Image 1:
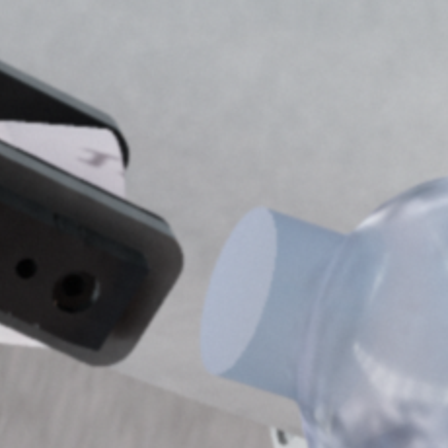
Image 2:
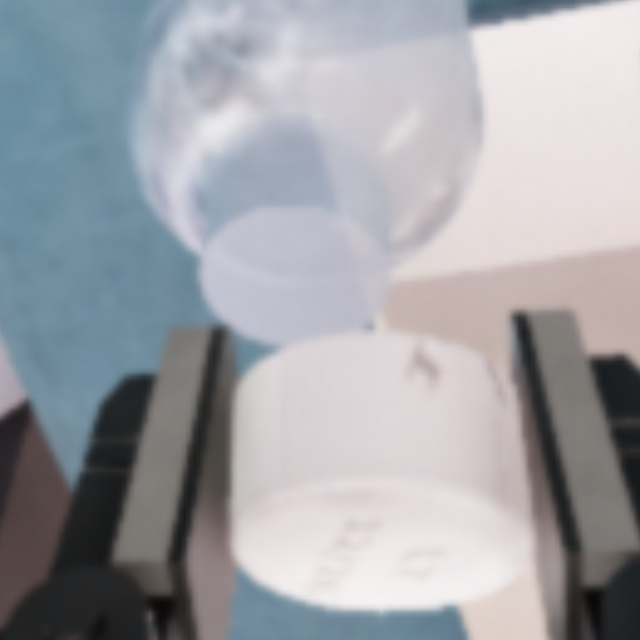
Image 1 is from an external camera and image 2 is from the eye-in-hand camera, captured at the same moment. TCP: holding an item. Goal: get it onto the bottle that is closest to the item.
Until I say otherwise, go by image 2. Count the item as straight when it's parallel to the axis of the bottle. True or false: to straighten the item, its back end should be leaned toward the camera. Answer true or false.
true
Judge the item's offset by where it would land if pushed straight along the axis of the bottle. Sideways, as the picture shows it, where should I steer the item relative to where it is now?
Further left
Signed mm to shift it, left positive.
10 mm
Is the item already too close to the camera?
Yes
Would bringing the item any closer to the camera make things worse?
Yes
